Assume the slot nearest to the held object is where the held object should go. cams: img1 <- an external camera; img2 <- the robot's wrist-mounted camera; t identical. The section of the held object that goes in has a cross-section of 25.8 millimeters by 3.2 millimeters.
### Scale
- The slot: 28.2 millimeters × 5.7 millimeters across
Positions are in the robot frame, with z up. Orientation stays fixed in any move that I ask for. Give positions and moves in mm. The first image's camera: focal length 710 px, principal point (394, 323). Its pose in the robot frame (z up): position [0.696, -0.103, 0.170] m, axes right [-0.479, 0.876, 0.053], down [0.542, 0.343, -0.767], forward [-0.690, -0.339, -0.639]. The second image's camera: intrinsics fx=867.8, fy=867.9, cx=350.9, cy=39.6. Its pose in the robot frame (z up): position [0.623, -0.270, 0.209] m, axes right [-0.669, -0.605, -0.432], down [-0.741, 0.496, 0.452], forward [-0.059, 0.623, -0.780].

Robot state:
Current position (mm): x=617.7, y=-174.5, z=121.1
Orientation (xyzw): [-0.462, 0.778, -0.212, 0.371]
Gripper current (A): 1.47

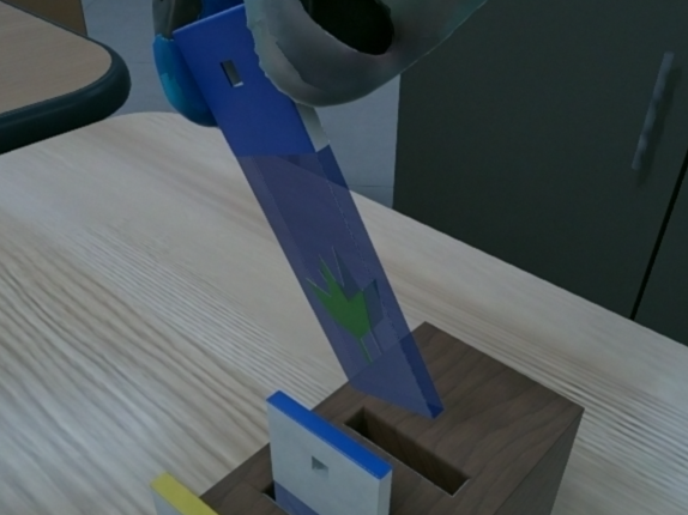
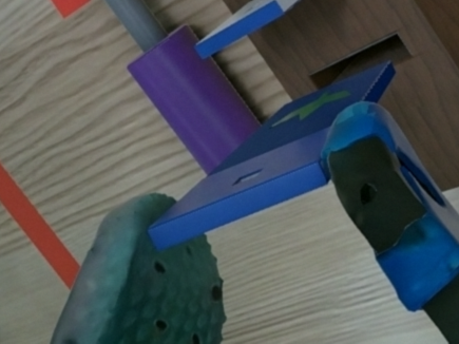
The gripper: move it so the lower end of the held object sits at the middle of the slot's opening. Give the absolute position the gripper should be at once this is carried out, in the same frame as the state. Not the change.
x=617.7, y=-171.1, z=107.7
